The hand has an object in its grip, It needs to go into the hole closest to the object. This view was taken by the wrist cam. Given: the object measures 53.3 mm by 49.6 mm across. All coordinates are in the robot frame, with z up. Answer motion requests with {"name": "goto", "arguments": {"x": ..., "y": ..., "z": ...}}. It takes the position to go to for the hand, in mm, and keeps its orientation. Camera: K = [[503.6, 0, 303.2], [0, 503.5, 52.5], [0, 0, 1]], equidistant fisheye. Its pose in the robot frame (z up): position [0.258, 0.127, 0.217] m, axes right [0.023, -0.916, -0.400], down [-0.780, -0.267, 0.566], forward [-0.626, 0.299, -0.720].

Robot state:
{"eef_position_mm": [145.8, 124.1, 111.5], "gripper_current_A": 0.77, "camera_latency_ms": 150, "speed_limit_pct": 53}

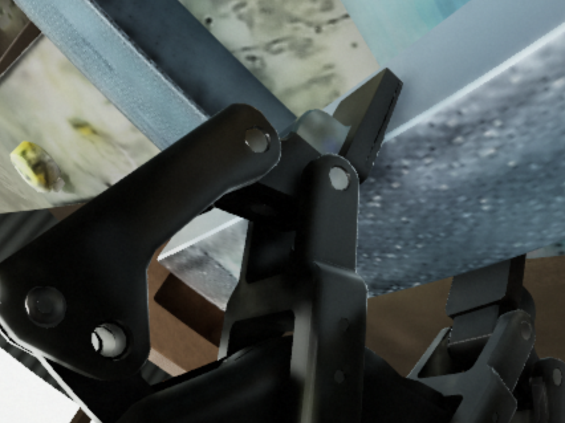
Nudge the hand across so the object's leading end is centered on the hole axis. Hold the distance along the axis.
{"name": "goto", "arguments": {"x": 134.7, "y": 111.4, "z": 121.6}}
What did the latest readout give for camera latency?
150 ms
